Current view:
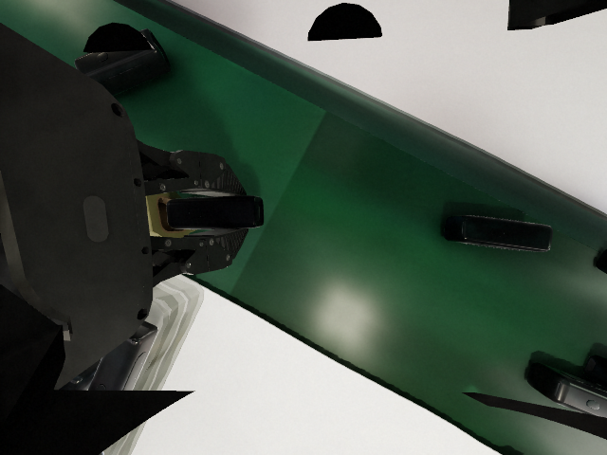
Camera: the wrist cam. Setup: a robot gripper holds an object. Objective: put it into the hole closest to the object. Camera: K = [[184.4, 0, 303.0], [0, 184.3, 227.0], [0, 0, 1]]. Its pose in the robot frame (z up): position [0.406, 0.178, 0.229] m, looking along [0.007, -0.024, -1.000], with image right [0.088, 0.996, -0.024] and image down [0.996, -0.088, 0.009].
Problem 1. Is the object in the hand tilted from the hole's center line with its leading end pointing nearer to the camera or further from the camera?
Further
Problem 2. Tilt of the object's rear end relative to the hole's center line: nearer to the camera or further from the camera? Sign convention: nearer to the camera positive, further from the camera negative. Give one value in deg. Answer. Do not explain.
10
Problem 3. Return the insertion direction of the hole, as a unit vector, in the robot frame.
[0.08, -1.00, 0.00]
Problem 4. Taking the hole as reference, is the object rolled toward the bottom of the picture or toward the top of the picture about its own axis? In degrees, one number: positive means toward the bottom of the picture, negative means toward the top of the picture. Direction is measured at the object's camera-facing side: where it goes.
3
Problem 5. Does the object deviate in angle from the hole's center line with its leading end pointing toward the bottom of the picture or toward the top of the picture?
Up
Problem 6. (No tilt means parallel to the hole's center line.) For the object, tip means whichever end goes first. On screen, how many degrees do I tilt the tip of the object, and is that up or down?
7°, down
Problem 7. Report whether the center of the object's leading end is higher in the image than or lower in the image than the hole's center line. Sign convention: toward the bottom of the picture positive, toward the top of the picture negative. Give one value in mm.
0
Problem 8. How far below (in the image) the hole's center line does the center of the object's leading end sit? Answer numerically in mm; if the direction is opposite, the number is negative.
0
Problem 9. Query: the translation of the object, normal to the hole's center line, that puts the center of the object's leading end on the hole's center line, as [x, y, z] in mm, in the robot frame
[0.2, 0.0, 0.1]
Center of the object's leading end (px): (177, 214)
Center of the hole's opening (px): (172, 215)
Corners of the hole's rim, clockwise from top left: (156, 196), (181, 201), (186, 230), (162, 231)
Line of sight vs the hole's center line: 55°
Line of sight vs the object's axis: 46°
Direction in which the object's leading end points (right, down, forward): [-0.98, 0.01, 0.18]
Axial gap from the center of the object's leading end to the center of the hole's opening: 5 mm
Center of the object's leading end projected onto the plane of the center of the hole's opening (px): (172, 214)
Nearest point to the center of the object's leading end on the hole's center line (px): (177, 214)
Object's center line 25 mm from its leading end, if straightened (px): (199, 210)
